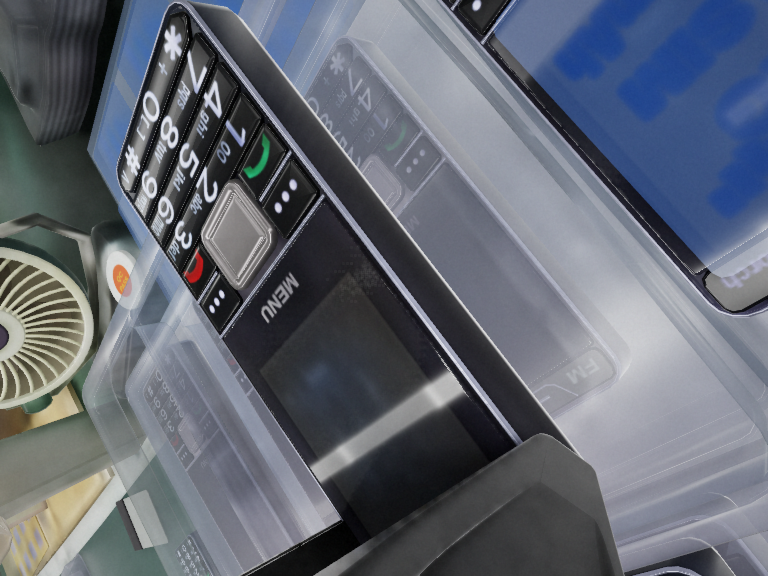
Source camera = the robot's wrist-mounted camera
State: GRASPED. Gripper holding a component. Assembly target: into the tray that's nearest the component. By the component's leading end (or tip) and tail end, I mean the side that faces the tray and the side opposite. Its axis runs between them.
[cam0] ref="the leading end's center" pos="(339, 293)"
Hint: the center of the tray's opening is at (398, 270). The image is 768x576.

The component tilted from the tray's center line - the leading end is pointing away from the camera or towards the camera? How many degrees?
away, 1 degree
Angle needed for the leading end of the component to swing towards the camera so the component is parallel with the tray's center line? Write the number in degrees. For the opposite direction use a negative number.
+1
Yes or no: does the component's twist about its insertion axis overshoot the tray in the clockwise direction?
Yes
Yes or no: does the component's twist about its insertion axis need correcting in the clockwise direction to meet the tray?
No
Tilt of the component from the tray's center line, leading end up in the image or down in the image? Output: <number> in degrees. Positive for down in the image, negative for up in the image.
-4
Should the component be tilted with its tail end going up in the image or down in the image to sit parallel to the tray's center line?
up
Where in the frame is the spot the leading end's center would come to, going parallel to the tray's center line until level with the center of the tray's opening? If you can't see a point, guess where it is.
(389, 277)
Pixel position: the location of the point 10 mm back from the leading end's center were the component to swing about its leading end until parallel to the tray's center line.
(304, 304)
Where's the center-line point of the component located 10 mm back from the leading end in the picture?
(306, 307)
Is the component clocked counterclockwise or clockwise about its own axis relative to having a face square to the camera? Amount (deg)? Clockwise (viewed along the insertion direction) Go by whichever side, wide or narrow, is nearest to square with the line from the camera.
counterclockwise, 17 degrees
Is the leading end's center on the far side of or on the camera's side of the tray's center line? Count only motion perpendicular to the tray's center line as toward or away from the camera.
far side
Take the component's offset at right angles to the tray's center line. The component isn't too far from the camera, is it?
Yes, it is.
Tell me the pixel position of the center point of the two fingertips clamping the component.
(446, 496)
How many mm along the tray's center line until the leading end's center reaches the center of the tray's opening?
18 mm
